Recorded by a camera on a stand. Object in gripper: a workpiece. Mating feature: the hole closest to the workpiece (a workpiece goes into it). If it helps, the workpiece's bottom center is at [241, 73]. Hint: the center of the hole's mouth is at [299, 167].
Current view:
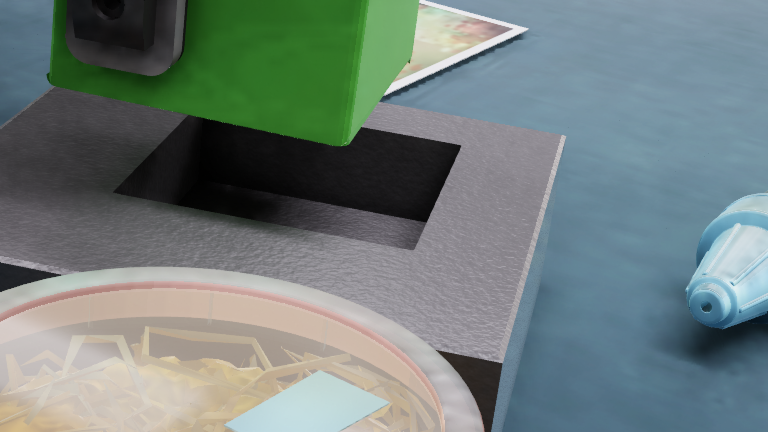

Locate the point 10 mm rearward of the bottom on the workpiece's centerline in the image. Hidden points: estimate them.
[245, 28]

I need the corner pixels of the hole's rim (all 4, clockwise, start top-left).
[204, 98], [461, 145], [413, 250], [112, 192]

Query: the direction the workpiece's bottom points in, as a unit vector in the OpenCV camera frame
[-0.14, 0.91, 0.39]

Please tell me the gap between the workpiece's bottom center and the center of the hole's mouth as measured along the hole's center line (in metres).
0.0221 m

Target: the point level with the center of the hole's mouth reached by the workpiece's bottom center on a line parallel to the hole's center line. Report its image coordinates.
[232, 167]

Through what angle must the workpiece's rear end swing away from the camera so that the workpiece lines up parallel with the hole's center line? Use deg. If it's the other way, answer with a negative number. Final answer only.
-1

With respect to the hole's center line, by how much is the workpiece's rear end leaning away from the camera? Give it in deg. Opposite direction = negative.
1

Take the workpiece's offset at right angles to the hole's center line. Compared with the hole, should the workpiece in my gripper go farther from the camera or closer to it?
It should go farther from the camera.

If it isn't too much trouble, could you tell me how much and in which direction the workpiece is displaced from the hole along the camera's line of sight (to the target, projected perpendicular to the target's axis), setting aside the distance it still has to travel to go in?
3.8 mm toward the camera

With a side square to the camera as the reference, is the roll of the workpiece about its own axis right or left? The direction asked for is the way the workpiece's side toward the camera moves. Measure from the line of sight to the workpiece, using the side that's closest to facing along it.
Left
